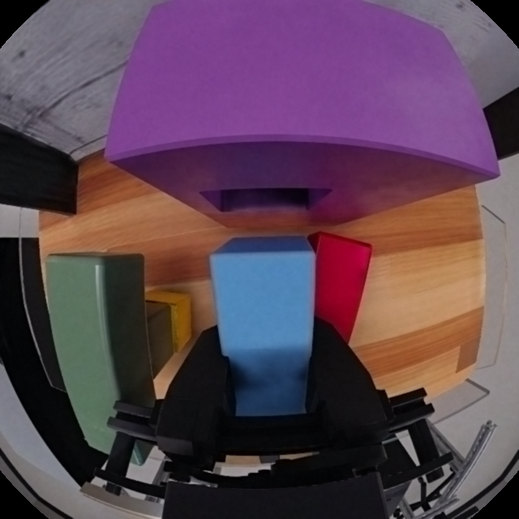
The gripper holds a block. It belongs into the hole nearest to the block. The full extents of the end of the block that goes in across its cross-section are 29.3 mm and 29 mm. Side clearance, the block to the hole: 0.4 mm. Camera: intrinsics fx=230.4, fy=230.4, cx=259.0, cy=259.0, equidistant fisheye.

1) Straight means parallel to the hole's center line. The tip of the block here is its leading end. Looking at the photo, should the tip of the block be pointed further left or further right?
It should be pointed further right.
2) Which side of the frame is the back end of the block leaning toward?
Right
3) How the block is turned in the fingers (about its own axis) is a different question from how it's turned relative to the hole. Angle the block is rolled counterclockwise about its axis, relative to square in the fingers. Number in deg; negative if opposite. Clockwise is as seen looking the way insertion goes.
5.9
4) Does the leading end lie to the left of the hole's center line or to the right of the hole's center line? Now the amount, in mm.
0.4 mm left
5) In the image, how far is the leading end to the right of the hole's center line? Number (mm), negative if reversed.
-0.4
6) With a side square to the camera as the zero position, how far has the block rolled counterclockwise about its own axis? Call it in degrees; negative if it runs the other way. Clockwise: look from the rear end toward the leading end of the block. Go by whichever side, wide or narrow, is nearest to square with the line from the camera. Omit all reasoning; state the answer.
5.5
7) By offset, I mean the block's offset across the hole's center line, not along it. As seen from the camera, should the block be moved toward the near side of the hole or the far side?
near
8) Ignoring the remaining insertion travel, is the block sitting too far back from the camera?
Yes.
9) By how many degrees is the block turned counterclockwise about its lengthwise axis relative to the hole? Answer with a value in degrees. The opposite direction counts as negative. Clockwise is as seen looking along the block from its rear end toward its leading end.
5.8
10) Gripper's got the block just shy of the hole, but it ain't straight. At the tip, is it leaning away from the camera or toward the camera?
Toward
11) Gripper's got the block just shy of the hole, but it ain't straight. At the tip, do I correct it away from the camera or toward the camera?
Away
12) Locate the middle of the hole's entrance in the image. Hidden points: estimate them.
(265, 202)
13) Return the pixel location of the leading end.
(264, 242)
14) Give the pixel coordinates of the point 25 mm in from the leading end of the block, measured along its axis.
(268, 312)
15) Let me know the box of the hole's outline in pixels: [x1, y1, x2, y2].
[196, 188, 334, 212]
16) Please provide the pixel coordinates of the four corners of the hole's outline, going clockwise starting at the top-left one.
(196, 191), (334, 188), (308, 210), (221, 212)
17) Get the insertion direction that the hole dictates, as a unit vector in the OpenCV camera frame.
[-0.02, -1.00, -0.05]
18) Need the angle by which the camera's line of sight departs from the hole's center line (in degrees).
78.4
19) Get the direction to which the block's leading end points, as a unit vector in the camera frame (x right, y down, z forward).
[-0.05, -0.97, -0.24]
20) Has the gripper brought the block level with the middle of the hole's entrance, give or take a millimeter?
No
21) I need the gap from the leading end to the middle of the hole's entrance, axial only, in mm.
11.0
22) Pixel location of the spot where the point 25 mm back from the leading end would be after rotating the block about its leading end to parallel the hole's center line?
(266, 318)
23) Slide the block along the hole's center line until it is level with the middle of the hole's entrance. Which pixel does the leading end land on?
(264, 208)
